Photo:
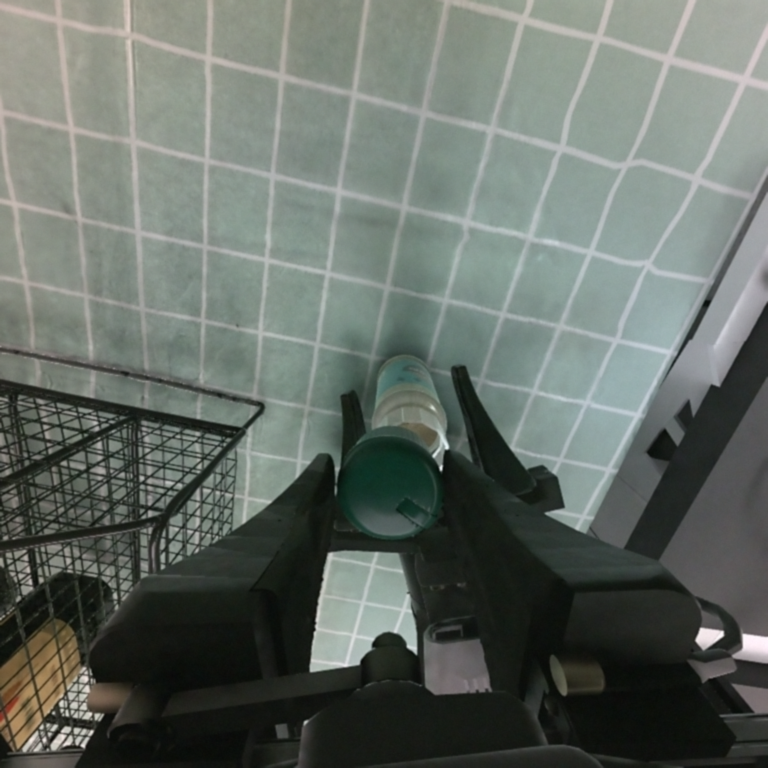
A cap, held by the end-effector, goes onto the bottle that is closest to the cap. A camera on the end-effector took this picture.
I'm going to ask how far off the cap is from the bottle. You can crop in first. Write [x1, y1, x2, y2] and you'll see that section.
[280, 360, 490, 570]
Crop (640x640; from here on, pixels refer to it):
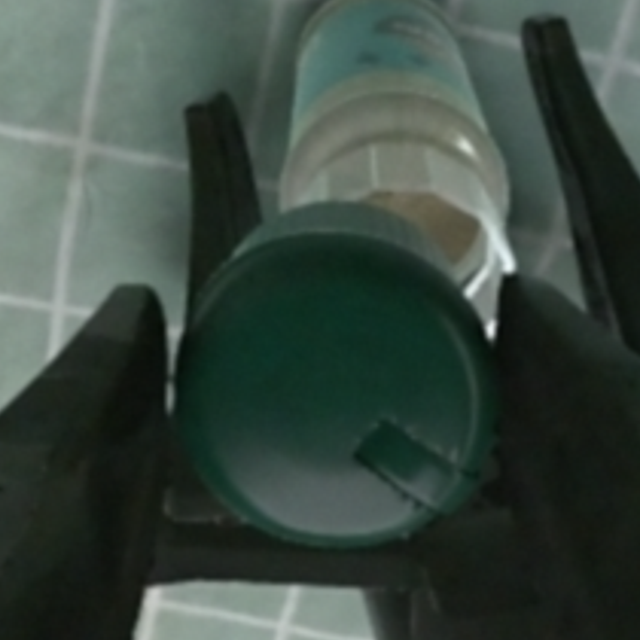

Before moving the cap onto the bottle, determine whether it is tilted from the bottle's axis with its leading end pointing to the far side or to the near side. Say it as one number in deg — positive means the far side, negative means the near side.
10.3

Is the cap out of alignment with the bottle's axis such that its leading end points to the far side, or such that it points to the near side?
far side

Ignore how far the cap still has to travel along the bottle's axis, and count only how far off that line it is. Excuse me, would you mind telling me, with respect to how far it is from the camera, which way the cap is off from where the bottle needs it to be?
Too far from the camera

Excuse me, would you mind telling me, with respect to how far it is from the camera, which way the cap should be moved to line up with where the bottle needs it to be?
Nearer the camera
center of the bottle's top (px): [398, 285]
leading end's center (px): [339, 319]
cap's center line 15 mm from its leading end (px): [338, 371]
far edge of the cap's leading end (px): [345, 435]
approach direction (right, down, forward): [0.03, -0.33, 0.95]
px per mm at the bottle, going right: 7.4
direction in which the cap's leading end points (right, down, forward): [0.03, -0.15, 0.99]
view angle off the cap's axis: 23.2°
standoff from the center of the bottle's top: 4.4 mm
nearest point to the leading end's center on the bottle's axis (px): [400, 303]
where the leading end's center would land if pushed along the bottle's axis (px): [339, 301]
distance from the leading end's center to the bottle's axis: 8.5 mm
